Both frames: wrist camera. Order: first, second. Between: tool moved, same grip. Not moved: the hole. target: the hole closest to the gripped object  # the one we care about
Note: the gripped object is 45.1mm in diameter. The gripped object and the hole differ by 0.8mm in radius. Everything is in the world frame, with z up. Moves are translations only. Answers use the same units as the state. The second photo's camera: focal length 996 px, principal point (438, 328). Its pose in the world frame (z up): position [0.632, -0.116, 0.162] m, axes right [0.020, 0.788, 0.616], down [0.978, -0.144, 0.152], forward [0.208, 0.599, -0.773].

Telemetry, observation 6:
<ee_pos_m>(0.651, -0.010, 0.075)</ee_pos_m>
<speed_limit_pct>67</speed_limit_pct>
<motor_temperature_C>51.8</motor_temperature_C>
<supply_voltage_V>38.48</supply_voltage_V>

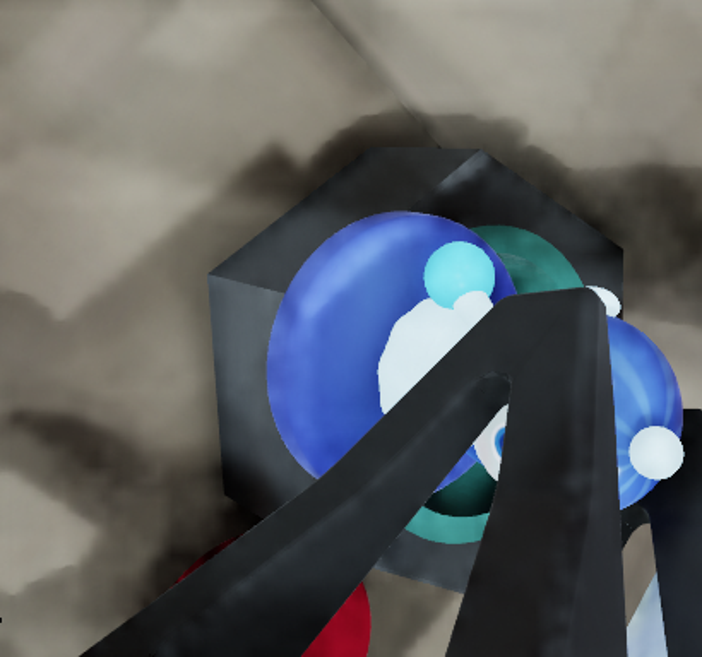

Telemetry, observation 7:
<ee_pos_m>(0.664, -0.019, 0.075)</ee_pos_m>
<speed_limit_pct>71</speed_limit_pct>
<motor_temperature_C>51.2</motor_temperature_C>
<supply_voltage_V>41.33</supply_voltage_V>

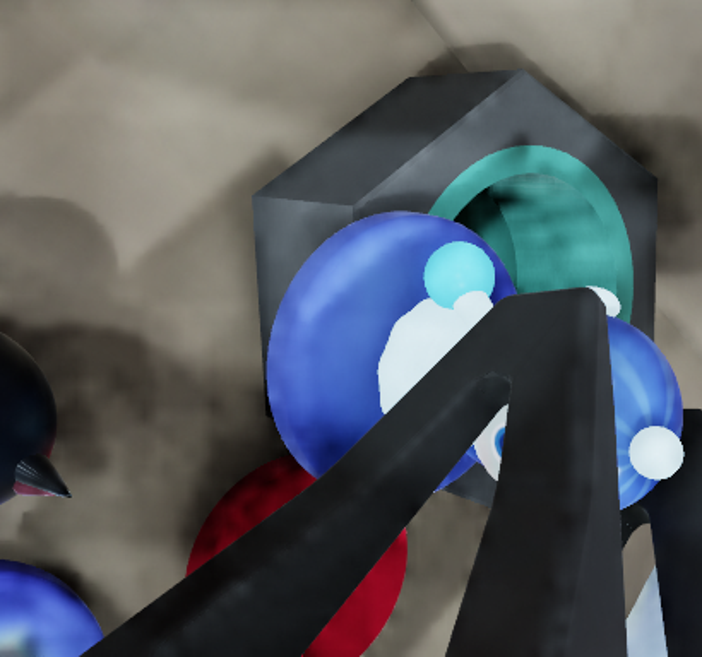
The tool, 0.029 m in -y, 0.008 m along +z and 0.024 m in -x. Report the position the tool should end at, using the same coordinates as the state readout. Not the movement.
(0.640, -0.048, 0.083)

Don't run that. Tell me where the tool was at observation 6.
(0.651, -0.010, 0.075)

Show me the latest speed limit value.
71%
